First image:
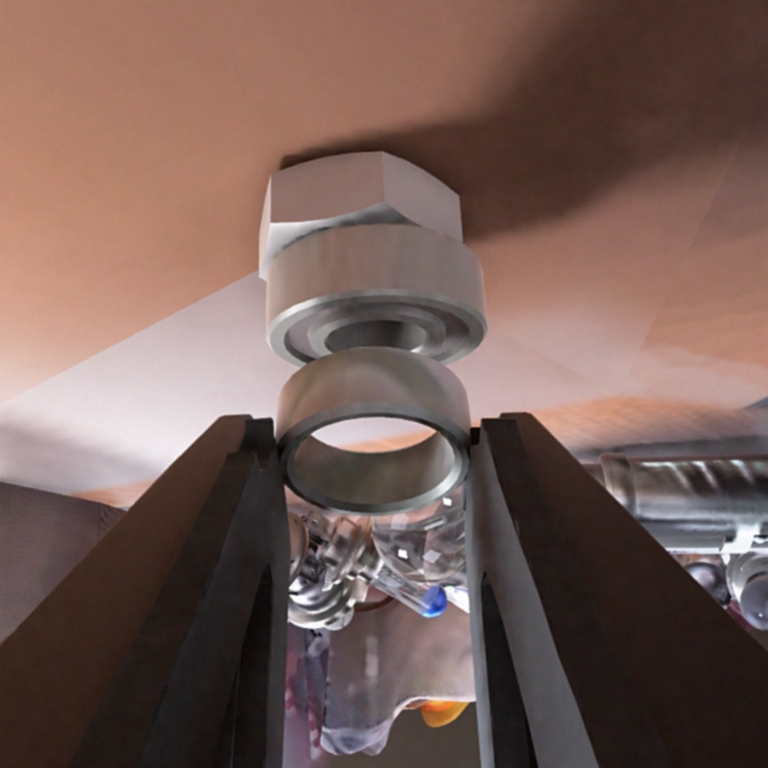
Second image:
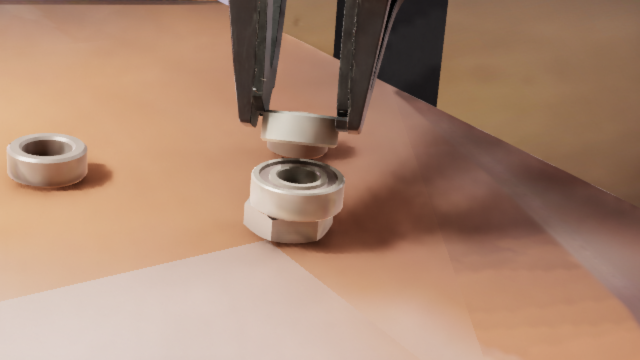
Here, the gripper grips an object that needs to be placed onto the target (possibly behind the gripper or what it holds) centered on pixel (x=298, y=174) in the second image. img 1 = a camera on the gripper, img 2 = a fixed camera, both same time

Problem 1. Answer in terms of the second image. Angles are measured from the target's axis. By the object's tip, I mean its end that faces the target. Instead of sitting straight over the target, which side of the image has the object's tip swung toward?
Left
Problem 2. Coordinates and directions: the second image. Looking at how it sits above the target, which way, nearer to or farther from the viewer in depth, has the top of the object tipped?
Away from the viewer
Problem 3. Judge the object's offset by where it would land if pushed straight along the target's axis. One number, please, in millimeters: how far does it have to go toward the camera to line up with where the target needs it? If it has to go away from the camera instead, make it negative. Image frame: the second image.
+1 mm
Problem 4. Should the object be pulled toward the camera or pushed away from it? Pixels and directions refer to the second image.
pulled
